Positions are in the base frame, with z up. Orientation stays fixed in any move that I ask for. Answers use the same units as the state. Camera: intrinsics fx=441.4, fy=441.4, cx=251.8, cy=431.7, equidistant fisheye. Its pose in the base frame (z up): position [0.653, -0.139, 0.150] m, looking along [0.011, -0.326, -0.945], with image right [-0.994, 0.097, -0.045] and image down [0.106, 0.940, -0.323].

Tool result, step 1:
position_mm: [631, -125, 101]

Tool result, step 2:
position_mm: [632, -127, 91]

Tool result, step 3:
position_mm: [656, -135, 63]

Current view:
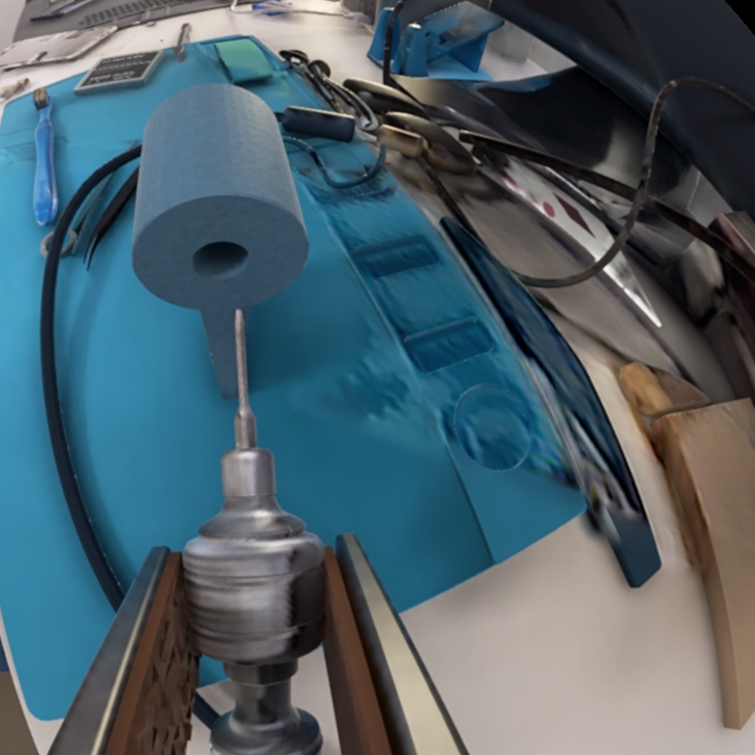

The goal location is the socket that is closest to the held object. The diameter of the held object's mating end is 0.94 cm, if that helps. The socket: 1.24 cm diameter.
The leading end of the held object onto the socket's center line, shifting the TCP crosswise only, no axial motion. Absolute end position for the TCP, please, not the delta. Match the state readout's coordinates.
[659, -135, 60]
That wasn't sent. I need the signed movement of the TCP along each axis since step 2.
[24, -8, -28]
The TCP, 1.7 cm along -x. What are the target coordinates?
[639, -135, 63]
